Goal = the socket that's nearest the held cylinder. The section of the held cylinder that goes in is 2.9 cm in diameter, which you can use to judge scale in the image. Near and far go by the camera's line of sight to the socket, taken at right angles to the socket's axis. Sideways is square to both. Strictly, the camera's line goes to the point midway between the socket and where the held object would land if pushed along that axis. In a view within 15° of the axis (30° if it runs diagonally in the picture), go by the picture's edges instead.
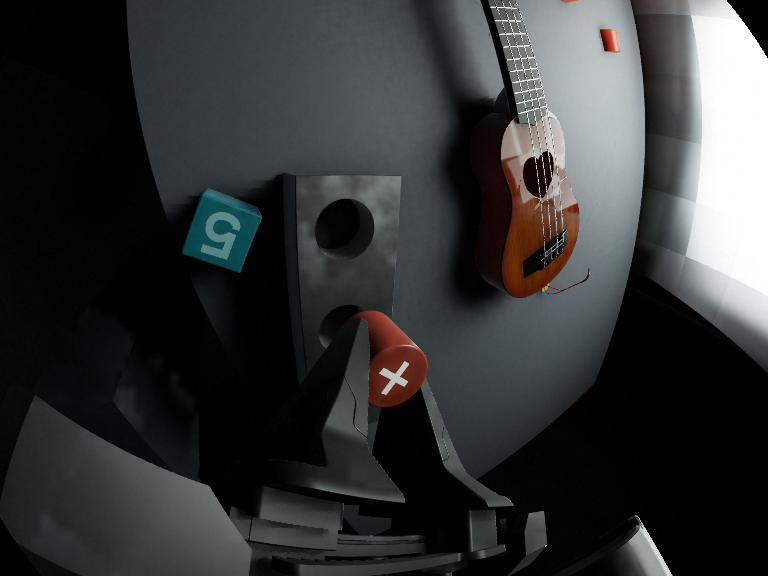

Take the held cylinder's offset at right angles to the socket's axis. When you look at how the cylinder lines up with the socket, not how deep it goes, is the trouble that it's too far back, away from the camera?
No
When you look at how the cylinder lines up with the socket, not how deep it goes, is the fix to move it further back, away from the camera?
Yes
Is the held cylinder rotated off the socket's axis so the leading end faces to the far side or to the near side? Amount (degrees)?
4° to the far side
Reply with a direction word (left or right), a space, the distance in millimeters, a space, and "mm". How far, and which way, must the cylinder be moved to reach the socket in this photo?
left 5.4 mm
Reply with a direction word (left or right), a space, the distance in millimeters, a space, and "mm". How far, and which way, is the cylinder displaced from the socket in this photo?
right 5.4 mm
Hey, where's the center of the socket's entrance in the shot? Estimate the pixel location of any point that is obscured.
[345, 329]
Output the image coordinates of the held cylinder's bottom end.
[365, 339]
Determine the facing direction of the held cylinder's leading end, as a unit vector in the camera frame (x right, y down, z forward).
[-0.42, -0.32, 0.85]
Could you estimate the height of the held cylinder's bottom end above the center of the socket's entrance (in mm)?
24.7
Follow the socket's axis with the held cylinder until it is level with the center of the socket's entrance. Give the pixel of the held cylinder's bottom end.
[346, 314]
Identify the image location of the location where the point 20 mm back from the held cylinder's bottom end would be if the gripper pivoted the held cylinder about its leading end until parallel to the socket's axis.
[385, 364]
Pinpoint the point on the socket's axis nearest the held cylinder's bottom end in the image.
[363, 355]
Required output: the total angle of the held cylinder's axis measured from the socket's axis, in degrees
4
